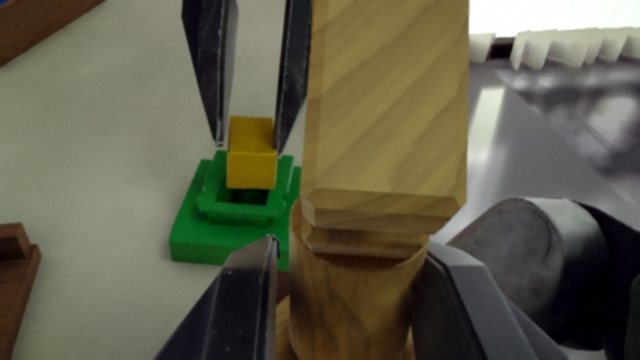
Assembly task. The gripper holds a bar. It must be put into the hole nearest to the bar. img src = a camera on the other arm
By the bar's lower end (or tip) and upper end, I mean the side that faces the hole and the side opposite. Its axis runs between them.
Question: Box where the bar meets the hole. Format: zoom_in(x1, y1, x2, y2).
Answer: zoom_in(190, 100, 320, 230)
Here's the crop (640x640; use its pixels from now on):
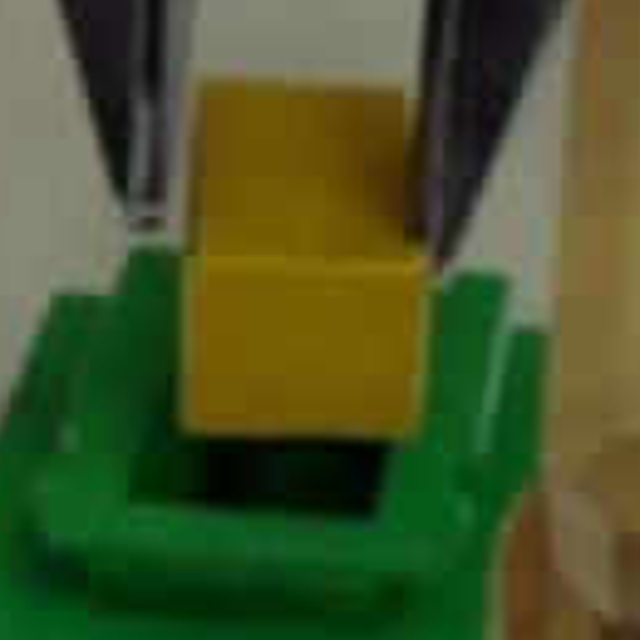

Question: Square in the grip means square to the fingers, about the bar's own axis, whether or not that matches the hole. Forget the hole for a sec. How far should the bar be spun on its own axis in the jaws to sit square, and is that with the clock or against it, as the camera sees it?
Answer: 8 degrees with the clock

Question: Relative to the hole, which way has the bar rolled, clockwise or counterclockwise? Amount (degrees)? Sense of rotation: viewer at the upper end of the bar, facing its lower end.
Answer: Counterclockwise, 10°

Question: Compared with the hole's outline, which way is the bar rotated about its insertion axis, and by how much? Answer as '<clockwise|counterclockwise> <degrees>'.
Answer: counterclockwise 10

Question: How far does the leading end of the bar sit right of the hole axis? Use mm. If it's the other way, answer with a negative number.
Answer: +1.3

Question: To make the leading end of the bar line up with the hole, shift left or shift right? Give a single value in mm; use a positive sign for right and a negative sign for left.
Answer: -1.3

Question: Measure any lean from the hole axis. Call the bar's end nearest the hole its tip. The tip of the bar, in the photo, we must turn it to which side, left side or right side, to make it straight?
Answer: right

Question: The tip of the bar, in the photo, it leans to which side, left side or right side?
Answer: left

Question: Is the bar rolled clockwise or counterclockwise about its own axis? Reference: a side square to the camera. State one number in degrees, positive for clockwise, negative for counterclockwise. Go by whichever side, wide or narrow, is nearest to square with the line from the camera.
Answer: -2

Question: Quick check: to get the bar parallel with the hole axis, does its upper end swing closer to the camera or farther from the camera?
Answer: Closer

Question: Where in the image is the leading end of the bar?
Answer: [298, 338]

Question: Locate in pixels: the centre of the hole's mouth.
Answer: [282, 390]

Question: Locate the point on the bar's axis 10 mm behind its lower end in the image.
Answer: [304, 218]

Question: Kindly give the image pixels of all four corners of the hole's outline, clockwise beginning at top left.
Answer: [200, 272], [429, 289], [374, 523], [117, 502]

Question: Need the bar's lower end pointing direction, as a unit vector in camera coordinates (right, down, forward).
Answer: [-0.12, 0.82, 0.55]

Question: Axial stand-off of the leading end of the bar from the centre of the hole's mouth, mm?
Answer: 3.8 mm

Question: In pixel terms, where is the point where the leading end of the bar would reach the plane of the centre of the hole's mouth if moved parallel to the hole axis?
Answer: [300, 379]

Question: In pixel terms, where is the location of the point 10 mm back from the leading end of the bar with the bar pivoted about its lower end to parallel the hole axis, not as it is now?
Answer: [293, 222]
